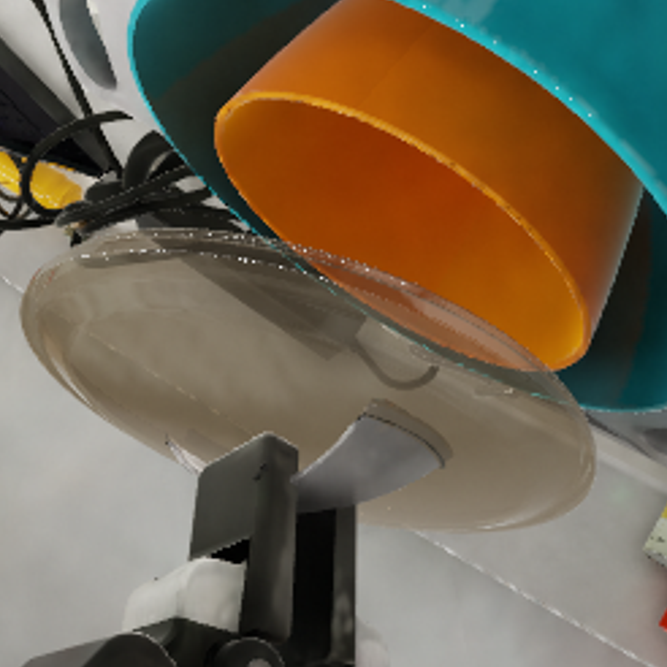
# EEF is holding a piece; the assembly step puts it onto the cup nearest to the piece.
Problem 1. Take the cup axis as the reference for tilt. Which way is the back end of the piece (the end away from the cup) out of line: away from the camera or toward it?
Toward it

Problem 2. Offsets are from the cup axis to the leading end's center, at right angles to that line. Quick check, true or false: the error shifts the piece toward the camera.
False

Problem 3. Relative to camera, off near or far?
Far

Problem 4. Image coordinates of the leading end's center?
[302, 407]

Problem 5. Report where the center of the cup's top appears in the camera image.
[391, 248]

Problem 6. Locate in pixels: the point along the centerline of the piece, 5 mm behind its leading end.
[294, 430]

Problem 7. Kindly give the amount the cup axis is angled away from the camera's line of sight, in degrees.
69 deg

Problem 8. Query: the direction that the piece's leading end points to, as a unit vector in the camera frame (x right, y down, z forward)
[0.28, -0.88, 0.39]

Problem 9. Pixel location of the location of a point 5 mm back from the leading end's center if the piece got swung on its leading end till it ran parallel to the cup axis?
[288, 428]

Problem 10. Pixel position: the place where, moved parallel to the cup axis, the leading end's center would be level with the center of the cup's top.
[384, 281]
